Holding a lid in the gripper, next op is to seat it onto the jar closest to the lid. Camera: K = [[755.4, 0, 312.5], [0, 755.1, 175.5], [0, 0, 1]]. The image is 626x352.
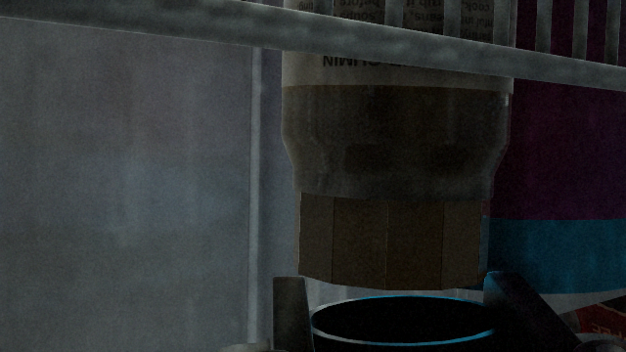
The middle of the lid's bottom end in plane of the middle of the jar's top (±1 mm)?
no

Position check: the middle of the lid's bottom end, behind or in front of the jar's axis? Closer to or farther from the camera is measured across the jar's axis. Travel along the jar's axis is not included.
behind

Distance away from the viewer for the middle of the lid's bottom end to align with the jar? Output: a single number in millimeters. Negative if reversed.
-8.5
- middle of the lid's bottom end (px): (403, 316)
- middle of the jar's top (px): (389, 270)
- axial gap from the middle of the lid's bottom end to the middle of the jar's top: 11.3 mm
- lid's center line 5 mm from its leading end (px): (404, 340)
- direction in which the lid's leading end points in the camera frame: [-0.04, -1.00, -0.06]
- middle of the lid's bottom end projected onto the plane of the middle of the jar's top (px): (405, 263)
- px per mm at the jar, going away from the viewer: 1.0

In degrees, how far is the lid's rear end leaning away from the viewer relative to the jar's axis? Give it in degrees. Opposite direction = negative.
-1

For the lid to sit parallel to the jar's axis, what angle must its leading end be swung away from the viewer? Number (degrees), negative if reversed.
-1

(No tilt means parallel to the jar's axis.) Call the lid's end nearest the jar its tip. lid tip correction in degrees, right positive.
4
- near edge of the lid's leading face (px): (403, 346)

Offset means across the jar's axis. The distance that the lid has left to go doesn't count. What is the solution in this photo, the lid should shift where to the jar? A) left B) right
A

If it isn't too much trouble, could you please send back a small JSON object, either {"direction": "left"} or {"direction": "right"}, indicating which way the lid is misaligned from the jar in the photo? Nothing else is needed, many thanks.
{"direction": "right"}
